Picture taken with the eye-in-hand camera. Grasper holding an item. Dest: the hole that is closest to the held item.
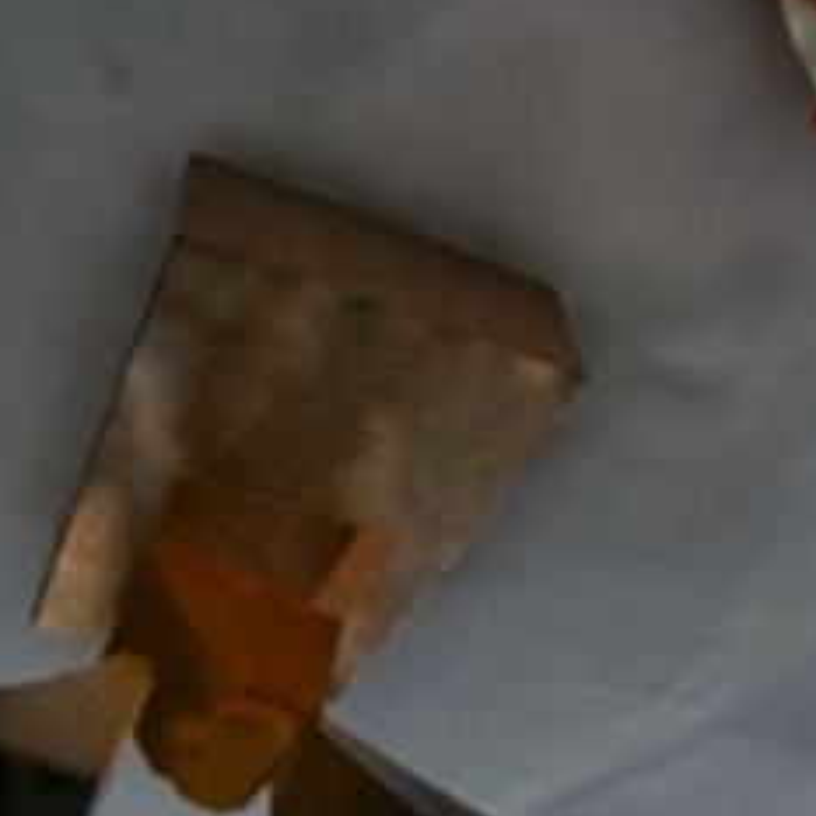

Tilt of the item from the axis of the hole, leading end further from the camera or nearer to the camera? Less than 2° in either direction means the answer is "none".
further
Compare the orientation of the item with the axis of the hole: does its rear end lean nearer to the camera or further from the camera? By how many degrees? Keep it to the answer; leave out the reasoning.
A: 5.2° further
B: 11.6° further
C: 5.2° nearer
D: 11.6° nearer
C
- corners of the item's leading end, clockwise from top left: (158, 535), (346, 620), (268, 725), (102, 652)
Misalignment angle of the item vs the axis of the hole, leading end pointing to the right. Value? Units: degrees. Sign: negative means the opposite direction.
10.4
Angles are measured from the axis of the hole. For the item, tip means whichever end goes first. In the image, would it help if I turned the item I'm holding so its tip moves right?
No
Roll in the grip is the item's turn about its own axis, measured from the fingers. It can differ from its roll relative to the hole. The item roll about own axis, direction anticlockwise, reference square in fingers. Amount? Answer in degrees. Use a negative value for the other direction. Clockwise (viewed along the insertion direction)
-2.3
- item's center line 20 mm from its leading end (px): (184, 732)
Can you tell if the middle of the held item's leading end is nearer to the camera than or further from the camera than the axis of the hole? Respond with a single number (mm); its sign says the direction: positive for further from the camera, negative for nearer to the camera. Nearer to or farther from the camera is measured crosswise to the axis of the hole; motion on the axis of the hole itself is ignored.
11
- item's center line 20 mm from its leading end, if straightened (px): (208, 742)
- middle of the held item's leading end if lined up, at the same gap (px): (248, 597)
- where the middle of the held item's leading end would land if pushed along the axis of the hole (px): (218, 620)
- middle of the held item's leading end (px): (217, 638)
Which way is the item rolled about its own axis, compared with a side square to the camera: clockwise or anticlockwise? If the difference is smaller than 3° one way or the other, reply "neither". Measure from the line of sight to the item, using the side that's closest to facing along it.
clockwise
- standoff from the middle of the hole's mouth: 4 mm
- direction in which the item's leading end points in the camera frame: [0.22, -0.57, 0.79]
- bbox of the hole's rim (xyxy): [110, 470, 404, 666]
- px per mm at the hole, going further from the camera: 4.1
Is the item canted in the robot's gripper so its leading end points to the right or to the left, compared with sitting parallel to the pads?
right
